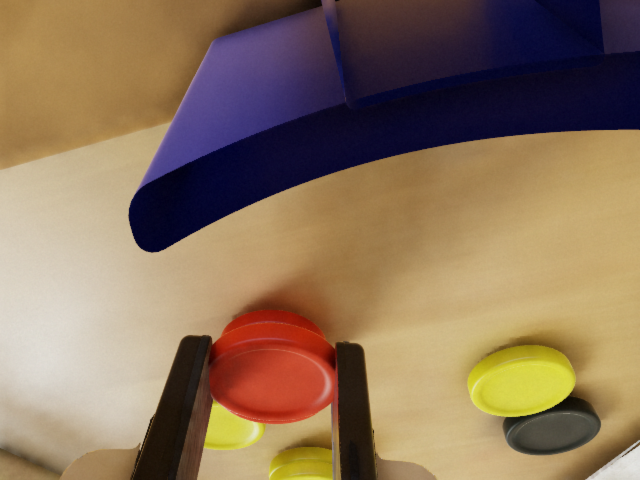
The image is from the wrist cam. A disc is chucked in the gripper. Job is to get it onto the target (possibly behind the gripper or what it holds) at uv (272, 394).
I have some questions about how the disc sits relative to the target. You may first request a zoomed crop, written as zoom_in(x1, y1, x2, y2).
zoom_in(110, 130, 460, 480)
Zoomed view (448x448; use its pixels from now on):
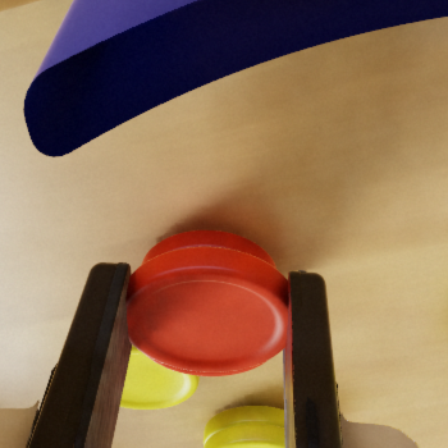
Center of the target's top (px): [208, 339]
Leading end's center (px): [210, 300]
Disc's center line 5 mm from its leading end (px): [208, 324]
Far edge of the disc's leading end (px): [206, 348]
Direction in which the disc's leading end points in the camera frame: [0.00, -0.64, 0.77]
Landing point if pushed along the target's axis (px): [211, 281]
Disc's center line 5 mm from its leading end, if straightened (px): [208, 324]
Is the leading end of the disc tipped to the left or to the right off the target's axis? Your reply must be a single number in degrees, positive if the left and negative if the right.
0
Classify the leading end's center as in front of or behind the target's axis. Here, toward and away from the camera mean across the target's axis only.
In front
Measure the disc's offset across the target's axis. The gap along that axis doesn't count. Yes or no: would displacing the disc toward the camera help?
No
